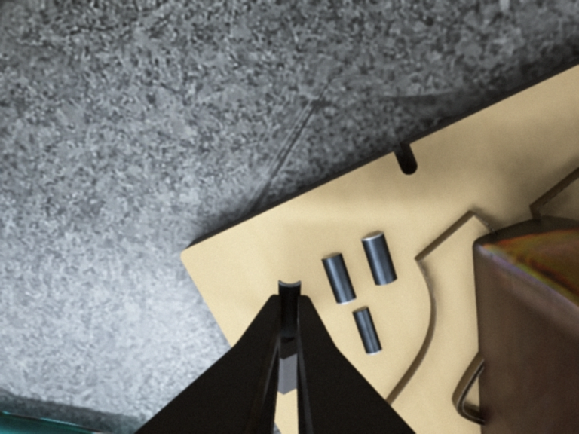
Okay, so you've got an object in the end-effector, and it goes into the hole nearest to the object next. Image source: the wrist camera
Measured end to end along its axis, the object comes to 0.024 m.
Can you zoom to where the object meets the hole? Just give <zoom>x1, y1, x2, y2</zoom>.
<zoom>230, 260, 380, 410</zoom>
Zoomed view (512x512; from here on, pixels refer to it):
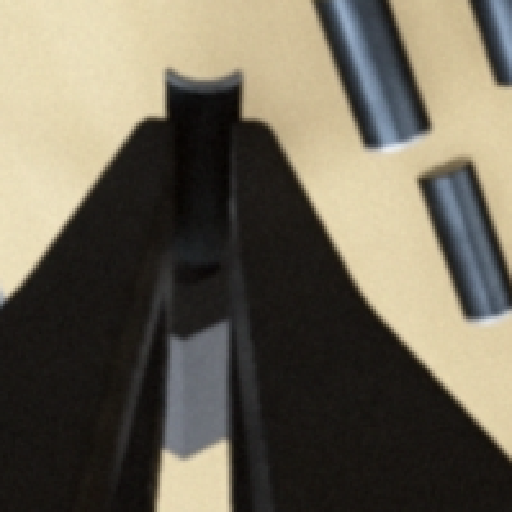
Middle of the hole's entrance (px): [186, 272]
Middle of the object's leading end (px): [203, 255]
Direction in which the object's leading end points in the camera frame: [0.00, 0.82, 0.57]
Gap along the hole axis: 8.3 mm
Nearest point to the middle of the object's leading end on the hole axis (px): [185, 218]
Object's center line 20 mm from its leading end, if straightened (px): [204, 108]
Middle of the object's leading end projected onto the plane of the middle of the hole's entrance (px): [202, 309]
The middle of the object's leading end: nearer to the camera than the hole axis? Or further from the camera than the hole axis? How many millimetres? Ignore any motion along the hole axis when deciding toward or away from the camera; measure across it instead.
Nearer, 4.5 mm
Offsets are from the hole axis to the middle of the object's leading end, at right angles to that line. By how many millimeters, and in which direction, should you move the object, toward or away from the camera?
4.5 mm away from the camera
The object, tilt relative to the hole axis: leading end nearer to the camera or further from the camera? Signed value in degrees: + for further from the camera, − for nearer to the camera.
+1
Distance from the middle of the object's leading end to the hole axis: 4.8 mm
